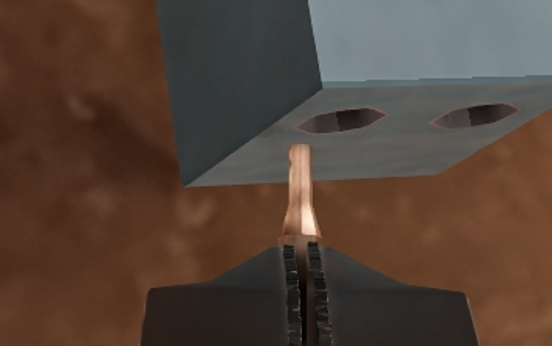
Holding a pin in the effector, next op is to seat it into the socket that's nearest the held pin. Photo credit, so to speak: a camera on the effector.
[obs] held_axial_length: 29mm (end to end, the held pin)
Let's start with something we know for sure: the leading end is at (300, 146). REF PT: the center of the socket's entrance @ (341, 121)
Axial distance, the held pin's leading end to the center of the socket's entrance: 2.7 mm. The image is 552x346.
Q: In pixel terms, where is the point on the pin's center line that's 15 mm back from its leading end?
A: (300, 293)

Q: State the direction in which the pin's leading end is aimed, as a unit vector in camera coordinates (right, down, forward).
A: [0.02, -0.91, 0.41]

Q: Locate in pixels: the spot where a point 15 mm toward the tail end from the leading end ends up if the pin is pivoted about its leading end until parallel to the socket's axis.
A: (324, 291)

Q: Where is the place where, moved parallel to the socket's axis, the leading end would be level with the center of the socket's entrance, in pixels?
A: (296, 121)

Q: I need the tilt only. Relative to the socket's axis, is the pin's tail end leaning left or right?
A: left

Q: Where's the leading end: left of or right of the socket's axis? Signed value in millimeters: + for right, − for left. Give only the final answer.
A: -4.6

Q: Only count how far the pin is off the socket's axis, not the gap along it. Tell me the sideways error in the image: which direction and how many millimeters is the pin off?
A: Left, 4.6 mm

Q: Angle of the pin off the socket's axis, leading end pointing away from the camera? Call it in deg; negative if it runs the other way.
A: 1

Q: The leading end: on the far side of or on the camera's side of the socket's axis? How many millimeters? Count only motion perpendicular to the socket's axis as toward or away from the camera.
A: camera's side, 3.0 mm

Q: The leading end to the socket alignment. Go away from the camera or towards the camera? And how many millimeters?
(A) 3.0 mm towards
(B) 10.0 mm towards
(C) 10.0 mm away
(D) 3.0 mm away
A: D

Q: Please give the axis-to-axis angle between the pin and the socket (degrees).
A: 10 deg
